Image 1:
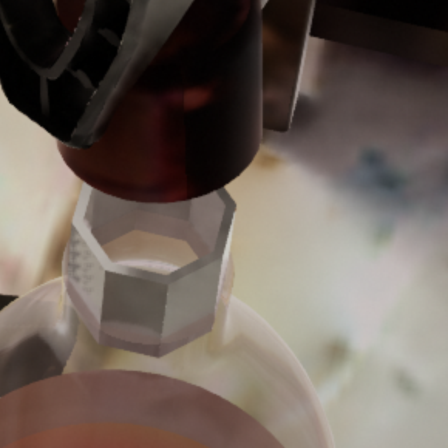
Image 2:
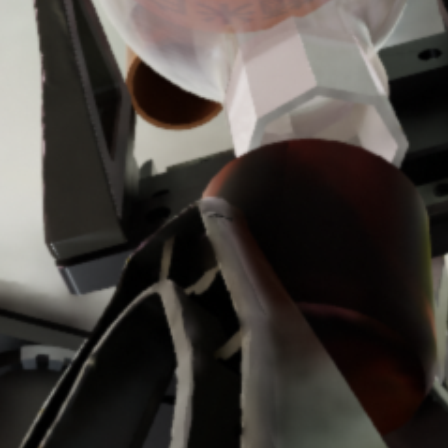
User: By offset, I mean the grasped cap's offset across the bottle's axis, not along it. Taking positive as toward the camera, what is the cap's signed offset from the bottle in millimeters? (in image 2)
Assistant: +0.9 mm
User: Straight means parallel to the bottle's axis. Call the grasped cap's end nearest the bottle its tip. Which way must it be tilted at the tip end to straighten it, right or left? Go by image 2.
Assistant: left
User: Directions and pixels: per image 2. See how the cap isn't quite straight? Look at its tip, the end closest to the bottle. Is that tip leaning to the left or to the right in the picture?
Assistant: Right
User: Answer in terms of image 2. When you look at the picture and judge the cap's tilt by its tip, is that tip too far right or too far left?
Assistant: The tip is too far right.
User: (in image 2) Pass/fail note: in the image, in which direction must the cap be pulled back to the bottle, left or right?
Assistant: Right
